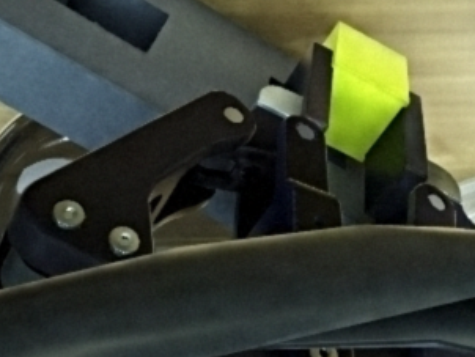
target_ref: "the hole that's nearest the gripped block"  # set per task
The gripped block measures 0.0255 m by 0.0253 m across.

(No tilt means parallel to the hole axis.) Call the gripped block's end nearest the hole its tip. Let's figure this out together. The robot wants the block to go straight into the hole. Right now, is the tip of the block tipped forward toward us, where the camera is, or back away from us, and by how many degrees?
Back away from us, 8 degrees.
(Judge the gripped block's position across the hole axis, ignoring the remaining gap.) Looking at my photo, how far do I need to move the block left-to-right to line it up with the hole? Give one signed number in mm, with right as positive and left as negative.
-5.5 mm
